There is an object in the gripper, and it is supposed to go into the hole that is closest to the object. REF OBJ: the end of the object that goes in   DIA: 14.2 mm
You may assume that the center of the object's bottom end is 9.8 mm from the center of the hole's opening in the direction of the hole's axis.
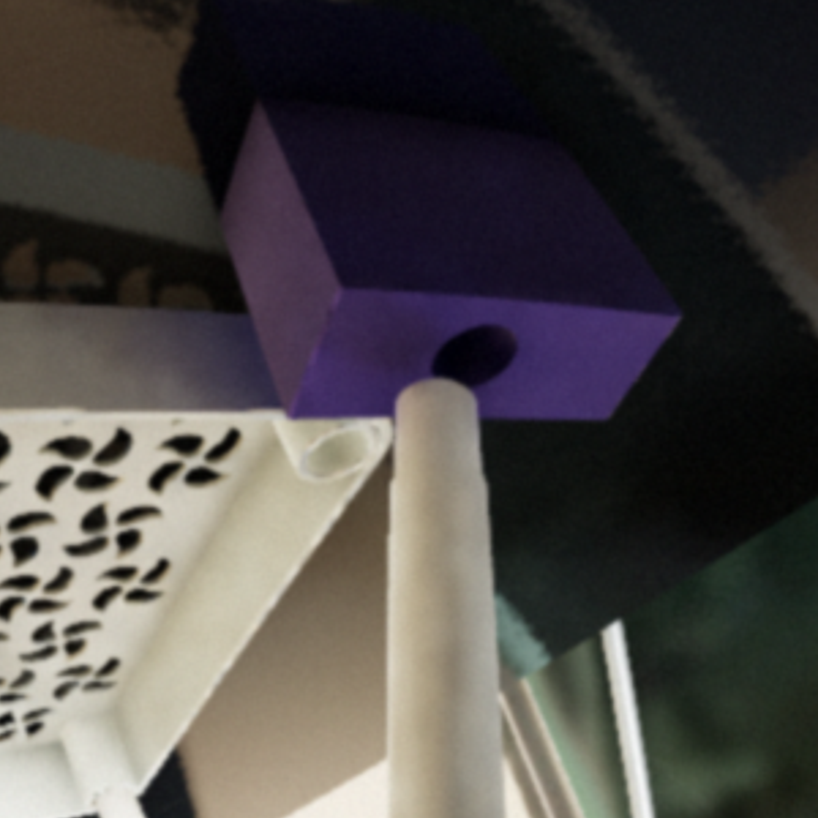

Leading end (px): [436, 402]
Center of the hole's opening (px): [474, 358]
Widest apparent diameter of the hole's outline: 91 px
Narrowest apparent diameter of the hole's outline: 56 px
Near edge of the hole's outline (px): [462, 331]
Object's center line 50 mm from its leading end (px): [443, 687]
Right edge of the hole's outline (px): [516, 338]
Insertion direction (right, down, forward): [-0.33, -0.84, 0.43]
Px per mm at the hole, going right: 5.9
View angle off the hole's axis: 52°
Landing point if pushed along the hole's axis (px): [416, 359]

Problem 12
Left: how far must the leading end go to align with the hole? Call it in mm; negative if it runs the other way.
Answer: -8.9

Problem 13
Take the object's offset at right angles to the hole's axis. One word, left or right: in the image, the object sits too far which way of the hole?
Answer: left

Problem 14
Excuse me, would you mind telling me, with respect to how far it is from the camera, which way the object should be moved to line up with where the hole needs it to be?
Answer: Farther from the camera

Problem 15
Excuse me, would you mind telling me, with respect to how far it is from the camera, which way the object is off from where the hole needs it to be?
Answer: Too near the camera

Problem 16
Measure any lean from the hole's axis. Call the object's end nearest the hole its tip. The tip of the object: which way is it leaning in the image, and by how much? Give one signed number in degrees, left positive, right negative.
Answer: -16°

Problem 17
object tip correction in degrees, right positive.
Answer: -16

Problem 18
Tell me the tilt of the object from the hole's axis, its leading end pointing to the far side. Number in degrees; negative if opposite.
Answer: 10
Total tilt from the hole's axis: 19°
